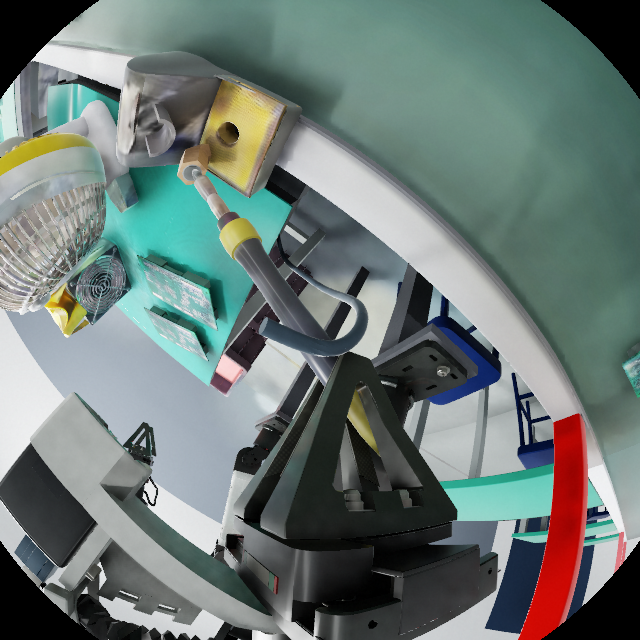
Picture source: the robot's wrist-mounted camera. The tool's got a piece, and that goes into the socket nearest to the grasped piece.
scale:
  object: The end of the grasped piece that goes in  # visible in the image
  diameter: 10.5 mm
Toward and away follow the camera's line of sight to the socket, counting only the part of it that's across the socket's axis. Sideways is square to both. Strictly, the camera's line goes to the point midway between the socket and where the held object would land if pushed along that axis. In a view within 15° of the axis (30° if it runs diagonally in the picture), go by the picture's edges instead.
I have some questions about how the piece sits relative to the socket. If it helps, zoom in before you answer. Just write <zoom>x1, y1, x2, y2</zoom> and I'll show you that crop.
<zoom>140, 120, 240, 220</zoom>
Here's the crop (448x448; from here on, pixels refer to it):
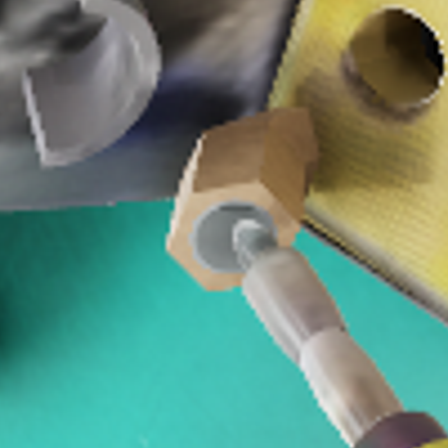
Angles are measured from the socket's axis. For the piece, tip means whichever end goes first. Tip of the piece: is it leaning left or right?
Left.
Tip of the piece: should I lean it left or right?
Right.
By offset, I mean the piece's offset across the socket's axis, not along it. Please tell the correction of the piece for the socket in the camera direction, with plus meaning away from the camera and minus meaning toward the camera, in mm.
+3.2 mm
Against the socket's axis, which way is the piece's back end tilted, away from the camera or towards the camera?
away
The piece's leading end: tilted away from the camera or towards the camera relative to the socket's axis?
towards
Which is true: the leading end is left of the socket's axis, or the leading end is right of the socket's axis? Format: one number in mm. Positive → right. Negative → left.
1.0
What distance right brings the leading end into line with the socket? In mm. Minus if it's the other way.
-1.0
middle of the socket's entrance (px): (233, 237)
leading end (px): (241, 224)
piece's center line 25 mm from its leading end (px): (295, 306)
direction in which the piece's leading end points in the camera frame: [-0.58, -0.79, 0.19]
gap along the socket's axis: 1.1 mm
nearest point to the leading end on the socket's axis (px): (232, 241)
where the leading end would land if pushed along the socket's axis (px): (241, 221)
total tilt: 22 degrees
